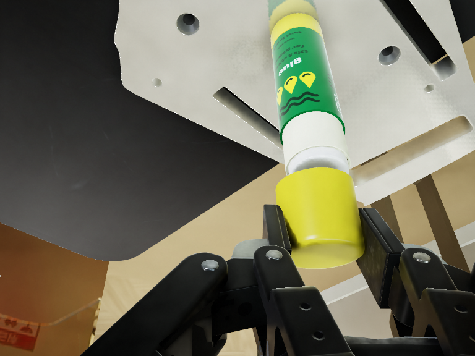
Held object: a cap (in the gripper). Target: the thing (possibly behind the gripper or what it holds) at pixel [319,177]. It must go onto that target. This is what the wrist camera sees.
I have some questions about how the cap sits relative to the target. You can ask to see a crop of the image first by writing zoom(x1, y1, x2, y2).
zoom(230, 130, 390, 290)
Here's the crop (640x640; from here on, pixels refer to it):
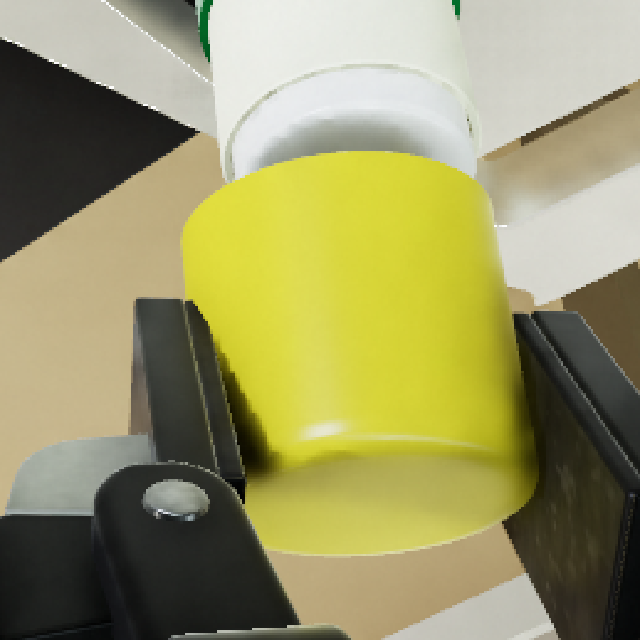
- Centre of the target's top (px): (356, 189)
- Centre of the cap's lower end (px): (334, 230)
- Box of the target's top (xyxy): [237, 107, 478, 263]
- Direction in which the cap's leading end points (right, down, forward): [-0.02, -0.86, 0.51]
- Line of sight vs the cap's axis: 61°
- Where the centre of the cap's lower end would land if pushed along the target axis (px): (329, 194)

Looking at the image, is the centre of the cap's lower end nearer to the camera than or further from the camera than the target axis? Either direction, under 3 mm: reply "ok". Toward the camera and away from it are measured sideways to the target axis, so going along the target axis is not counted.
ok

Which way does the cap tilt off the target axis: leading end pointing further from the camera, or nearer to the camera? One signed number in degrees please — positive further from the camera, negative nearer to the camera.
-10

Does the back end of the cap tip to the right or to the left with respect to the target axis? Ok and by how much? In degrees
Left, 1°

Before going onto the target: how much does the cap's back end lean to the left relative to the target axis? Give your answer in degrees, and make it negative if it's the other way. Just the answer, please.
1
